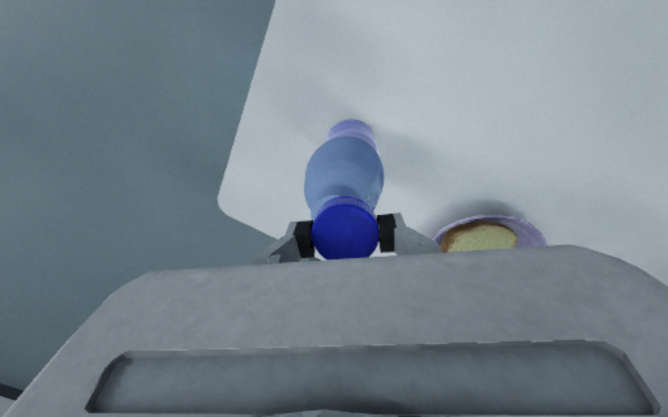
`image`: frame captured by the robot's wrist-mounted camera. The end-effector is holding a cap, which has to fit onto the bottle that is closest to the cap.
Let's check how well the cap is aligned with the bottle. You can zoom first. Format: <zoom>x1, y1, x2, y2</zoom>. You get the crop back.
<zoom>300, 160, 440, 300</zoom>
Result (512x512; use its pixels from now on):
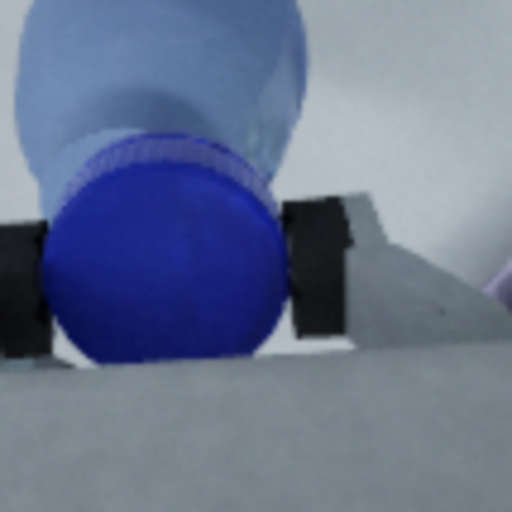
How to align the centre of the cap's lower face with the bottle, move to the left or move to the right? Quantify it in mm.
7 mm left
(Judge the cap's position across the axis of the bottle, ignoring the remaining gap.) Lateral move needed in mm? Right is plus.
-7 mm
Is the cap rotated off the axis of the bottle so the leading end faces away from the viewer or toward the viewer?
Away
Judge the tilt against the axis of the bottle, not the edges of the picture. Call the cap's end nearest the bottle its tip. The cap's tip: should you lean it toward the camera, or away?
toward
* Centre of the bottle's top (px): [132, 214]
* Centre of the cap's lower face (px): [167, 238]
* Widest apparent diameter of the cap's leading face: 227 px
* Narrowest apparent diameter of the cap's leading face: 209 px
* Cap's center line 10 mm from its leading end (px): [165, 260]
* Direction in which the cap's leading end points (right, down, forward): [0.08, -0.30, 0.95]
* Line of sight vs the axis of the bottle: 31°
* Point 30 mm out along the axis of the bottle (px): [113, 314]
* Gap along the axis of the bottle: 4 mm
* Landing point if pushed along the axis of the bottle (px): [168, 225]
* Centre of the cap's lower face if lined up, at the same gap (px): [130, 226]
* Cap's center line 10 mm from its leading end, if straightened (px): [163, 270]
